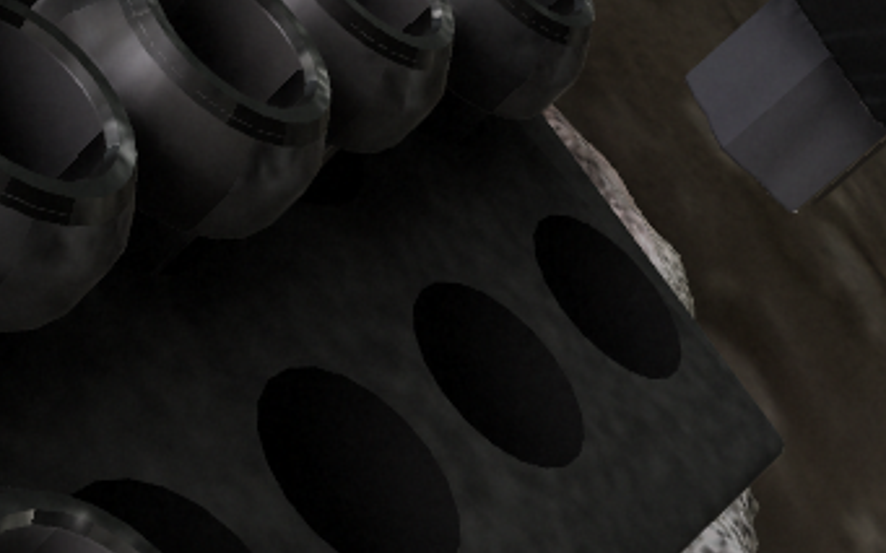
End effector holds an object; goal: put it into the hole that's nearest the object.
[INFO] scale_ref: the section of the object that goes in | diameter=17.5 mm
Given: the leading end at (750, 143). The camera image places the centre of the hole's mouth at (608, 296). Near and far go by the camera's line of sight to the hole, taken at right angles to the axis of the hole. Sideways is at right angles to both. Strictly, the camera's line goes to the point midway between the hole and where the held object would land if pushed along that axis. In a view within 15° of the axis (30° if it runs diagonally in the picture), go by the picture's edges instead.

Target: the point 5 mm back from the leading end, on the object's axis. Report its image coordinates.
(792, 106)

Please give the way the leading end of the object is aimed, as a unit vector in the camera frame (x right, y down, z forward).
[-0.71, 0.58, 0.39]

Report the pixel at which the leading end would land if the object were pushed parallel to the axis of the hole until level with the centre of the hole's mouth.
(603, 268)

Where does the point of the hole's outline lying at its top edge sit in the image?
(542, 218)

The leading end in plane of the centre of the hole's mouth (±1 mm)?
No

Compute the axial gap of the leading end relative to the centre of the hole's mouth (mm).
19 mm

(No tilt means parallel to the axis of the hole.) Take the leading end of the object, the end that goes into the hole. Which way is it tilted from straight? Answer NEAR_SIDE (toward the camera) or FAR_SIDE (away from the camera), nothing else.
NEAR_SIDE

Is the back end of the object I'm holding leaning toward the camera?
No.

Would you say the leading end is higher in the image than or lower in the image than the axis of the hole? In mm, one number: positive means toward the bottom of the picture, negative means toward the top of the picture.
-2

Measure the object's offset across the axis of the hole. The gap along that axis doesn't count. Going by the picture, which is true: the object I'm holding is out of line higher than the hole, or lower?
higher

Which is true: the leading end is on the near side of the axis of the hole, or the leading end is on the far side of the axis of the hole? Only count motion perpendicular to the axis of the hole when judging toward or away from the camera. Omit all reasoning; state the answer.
Far side

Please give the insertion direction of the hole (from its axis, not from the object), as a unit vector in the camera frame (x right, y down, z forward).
[-0.69, 0.55, 0.46]

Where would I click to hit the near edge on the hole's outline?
(573, 327)
